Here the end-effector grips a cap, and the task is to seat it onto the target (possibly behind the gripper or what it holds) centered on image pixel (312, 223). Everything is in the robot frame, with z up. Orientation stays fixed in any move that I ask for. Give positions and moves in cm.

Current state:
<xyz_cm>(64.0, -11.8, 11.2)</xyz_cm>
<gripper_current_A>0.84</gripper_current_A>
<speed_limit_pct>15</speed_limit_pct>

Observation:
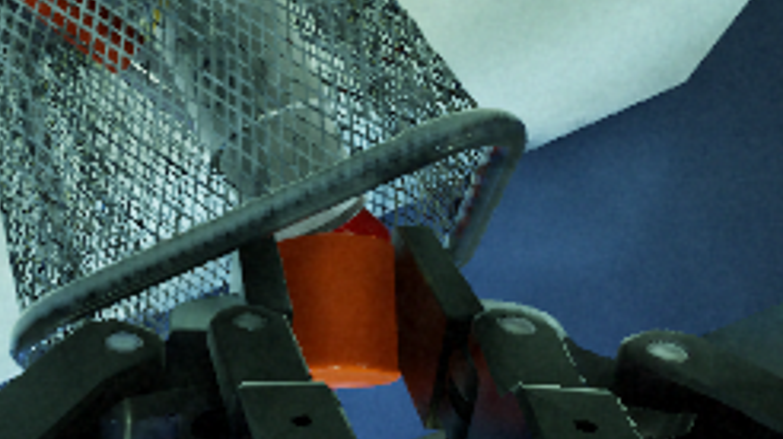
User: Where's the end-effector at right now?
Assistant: (64.0, -11.8, 11.2)
